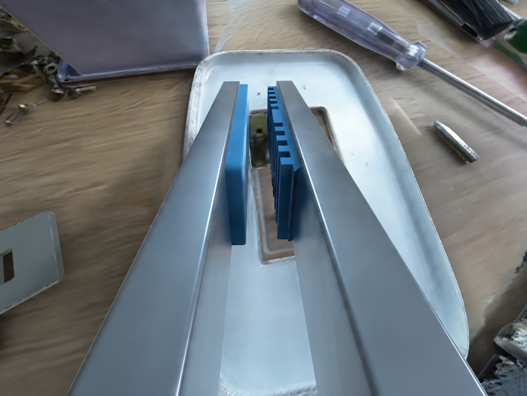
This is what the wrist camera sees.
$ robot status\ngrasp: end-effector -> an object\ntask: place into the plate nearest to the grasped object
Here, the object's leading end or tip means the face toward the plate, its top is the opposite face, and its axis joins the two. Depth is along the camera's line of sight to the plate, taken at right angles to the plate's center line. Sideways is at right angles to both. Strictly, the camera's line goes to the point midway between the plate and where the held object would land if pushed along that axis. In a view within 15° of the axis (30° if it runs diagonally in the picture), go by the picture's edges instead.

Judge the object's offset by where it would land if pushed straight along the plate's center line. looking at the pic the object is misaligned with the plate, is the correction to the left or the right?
to the right
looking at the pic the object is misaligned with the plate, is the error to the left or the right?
to the left
